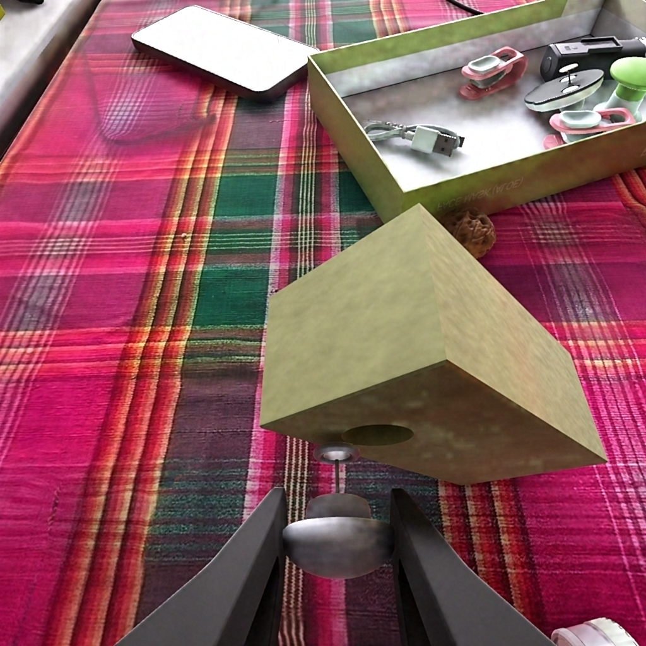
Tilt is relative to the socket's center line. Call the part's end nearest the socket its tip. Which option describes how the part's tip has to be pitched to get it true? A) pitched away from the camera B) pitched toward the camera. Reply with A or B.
B
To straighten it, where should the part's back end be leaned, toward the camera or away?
It should be leaned away from the camera.
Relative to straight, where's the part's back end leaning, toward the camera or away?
It's leaning toward the camera.
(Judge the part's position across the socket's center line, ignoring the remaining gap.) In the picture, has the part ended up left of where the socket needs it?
Yes
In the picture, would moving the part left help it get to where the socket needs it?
No
